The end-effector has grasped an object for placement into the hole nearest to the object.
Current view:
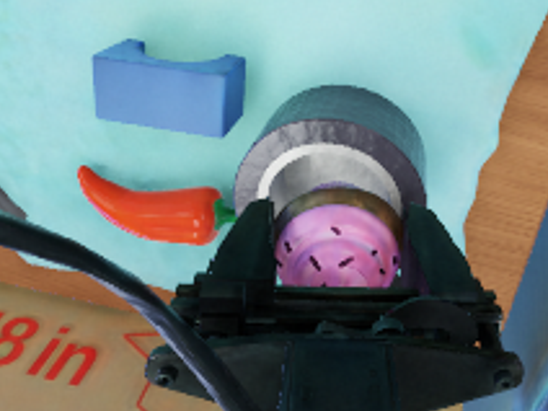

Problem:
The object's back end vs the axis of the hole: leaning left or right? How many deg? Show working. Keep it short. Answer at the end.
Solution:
Leading end at x=336, y=211
30 mm back along its center line: x=337, y=258
If it were straight, that would be at x=324, y=258
The difference has a component of 12.8 px right
At about 2.75 px/mm, that's 12.8 / 2.75 = 4.7 mm
Its back end leans asin(4.7 / 30) = 9° that way, so its leading end points left
=> Right, 9°
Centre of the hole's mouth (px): x=328, y=208
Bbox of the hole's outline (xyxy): [266, 153, 391, 261]
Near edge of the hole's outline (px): x=343, y=154
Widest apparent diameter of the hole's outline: 126 px
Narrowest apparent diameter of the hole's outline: 106 px
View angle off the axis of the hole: 35°
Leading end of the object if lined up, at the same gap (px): x=327, y=212
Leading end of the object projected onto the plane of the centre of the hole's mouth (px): x=337, y=208
